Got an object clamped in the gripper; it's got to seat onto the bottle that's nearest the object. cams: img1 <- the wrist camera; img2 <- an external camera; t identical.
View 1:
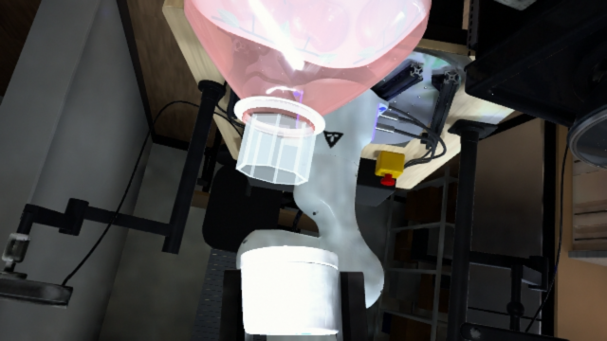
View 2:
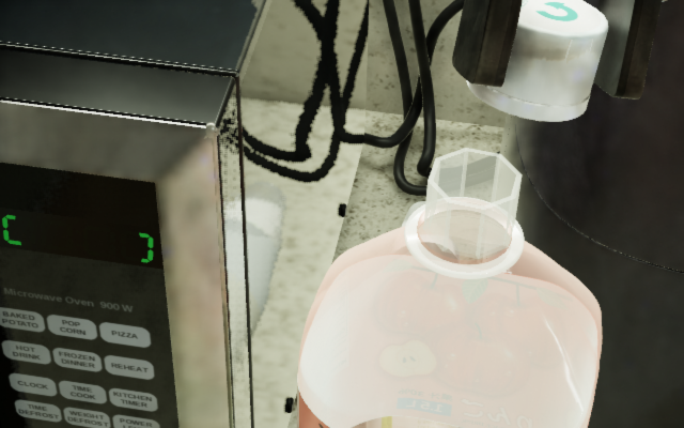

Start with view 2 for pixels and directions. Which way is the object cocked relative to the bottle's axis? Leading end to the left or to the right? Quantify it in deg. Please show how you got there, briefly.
Leading end at (526, 93)
20 mm back along its center line: (546, 20)
If it were straight, that would be at (535, 27)
The difference has a component of 9.7 px to the right
At about 4.14 px/mm, that's 9.7 / 4.14 = 2.3 mm
Its back end leans asin(2.3 / 20) = 7° that way, so its leading end points to the left
Answer: 7 deg left

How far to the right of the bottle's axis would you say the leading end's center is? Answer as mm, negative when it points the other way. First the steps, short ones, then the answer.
Leading end at (526, 93), bottle at (475, 178)
Gap along the axis ≈ 26.1 mm
Pushed straight on, it lands at (514, 172)
Its miss has a component of 38.3 px to the right
Scale that way ≈ 3.8 px/mm
Offset = 38.3 / 3.8 = 10.1 mm
Answer: 10.1

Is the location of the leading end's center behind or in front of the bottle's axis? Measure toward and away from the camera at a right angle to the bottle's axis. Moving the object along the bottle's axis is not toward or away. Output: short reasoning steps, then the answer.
View 2: leading end at (526, 93), bottle at (475, 178)
View 1: leading end at (289, 256), bottle at (272, 174)
Let g be the gap along the axis, d the offset away from view 2's camera, and s the offset to the right in view 2
s ≈ 10.1 mm
In view 2 it looks 22.7 mm out along the axis: 0.76 g + 0.64 d - 0.01 s = 22.7
In view 1 it looks 24.8 mm out along the axis: 0.97 g - 0.23 d + 0.04 s = 24.8
Solving: g = 26.2 mm, d = 4.5 mm
Answer: Behind

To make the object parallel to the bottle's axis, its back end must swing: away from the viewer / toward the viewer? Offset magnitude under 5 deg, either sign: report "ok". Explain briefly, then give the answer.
Leading end at (526, 93)
20 mm back along its center line: (546, 20)
If it were straight, that would be at (535, 27)
The difference has a component of 9.3 px away from the viewer
At about 2.29 px/mm, that's 9.3 / 2.29 = 4.1 mm
Its back end leans asin(4.1 / 20) = 12° that way, so its leading end points toward the viewer
Answer: Toward

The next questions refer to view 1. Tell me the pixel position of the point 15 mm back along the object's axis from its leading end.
(288, 305)

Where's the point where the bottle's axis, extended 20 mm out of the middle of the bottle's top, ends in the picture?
(260, 232)

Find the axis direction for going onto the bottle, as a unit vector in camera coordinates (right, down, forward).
[0.17, -0.95, 0.26]

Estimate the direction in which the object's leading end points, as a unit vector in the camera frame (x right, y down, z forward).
[0.00, -0.91, 0.41]

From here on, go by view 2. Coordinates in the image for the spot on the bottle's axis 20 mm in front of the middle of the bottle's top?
(482, 118)

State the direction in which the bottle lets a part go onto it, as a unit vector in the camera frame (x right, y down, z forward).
[-0.02, 0.74, 0.67]

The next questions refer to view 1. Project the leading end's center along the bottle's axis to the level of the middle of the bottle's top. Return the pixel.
(303, 179)

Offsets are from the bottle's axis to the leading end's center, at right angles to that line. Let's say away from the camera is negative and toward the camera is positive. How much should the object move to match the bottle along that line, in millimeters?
-2.3 mm

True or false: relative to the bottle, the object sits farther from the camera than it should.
False
